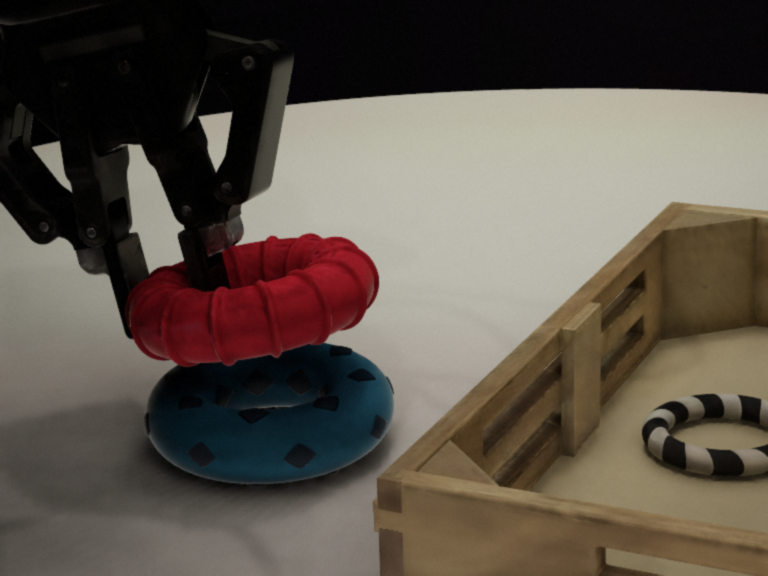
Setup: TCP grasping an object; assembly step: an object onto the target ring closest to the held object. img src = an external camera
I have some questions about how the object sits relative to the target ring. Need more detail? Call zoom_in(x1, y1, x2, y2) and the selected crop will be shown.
zoom_in(110, 220, 460, 570)
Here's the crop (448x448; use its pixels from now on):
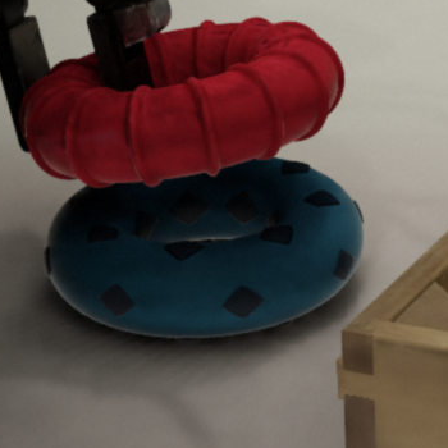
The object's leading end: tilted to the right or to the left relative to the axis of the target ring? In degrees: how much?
Right, 7°
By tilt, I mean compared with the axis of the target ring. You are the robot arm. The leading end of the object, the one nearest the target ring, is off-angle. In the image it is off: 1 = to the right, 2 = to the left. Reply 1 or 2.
1
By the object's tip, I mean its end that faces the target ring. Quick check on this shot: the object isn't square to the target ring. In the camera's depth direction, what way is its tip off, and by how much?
Toward the camera, 5°
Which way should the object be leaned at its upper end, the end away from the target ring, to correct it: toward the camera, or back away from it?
Toward the camera
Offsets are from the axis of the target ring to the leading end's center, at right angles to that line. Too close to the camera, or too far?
Too close.
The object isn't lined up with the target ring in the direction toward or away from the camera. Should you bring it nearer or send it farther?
Farther
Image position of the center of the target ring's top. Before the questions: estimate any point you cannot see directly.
(202, 196)
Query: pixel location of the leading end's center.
(191, 145)
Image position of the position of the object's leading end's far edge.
(190, 109)
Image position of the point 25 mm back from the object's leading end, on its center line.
(175, 65)
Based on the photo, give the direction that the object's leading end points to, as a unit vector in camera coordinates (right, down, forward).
[0.17, 0.95, 0.26]
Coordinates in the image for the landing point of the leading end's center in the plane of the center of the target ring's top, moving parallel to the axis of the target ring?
(195, 200)
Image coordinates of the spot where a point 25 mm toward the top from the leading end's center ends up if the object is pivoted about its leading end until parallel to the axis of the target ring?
(185, 66)
